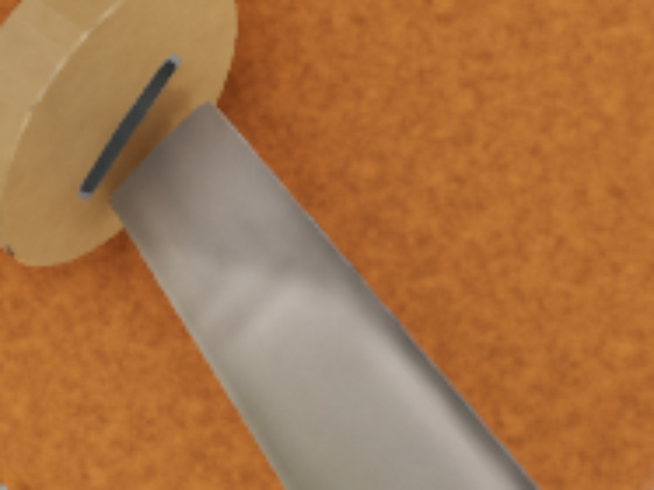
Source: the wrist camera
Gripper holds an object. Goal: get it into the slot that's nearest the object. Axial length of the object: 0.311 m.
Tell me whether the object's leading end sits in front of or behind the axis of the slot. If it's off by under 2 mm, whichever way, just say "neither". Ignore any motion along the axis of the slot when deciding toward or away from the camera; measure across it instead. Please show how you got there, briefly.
Leading end at (160,154), slot at (127,127)
Gap along the axis ≈ 3.9 mm
Pushed straight in, it lands at (146,144)
Its miss has a component of 25.2 px away from the viewer
Scale that way ≈ 2.24 px/mm
Offset = 25.2 / 2.24 = 11.2 mm
Answer: behind
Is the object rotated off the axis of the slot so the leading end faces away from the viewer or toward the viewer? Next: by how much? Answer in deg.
26 degrees away
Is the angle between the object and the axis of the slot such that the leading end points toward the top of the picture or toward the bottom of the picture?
up
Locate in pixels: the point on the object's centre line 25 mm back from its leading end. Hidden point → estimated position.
(213,229)
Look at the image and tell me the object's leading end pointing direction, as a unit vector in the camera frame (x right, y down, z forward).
[-0.35, -0.60, 0.72]
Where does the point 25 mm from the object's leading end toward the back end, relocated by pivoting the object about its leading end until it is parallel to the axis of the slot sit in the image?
(259,225)
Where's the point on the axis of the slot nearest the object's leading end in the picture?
(142,138)
